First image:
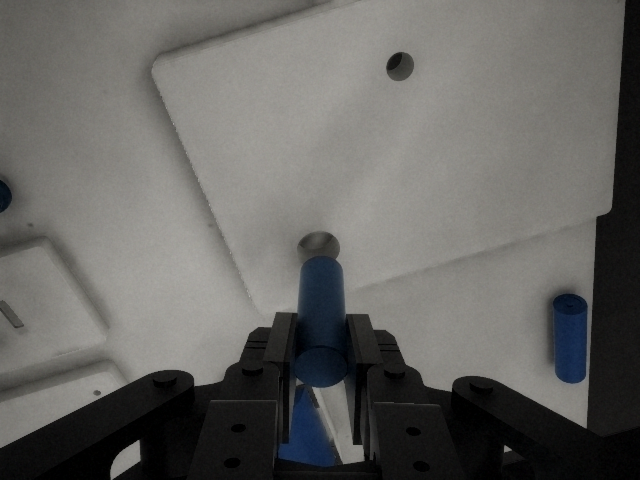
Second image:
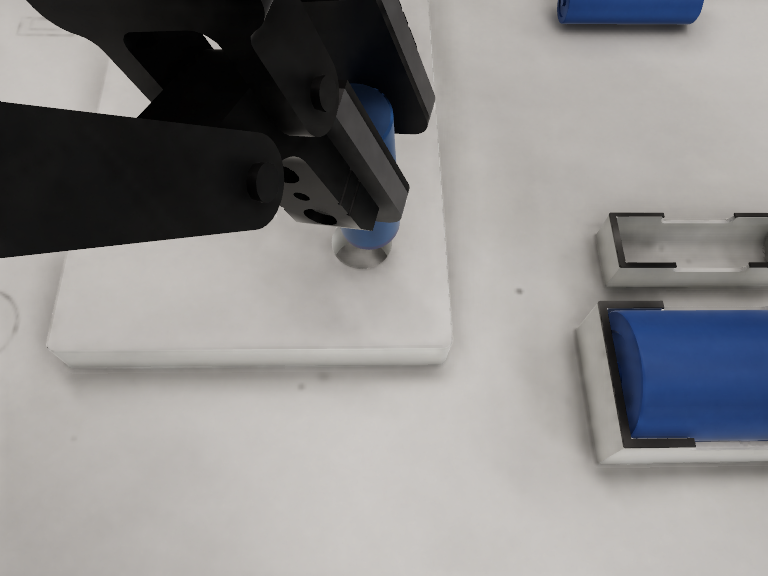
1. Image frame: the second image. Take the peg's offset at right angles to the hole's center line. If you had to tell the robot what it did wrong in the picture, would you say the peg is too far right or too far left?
I'd say it's too far right.

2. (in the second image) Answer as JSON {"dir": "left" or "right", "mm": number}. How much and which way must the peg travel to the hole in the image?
{"dir": "left", "mm": 2.1}

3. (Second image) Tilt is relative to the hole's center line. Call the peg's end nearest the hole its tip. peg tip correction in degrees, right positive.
-6

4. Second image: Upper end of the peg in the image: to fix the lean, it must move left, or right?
right

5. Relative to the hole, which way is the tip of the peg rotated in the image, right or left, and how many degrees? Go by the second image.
Right, 6 degrees

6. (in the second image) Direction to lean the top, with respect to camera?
Away from the camera.

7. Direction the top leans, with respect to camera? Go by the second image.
Toward the camera.

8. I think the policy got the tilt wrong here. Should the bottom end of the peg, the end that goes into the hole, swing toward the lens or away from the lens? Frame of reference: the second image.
toward

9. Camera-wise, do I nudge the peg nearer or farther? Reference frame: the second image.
farther

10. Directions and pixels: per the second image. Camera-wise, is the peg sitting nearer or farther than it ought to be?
nearer

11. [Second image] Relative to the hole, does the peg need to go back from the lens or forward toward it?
Back from the lens, 0.9 mm.
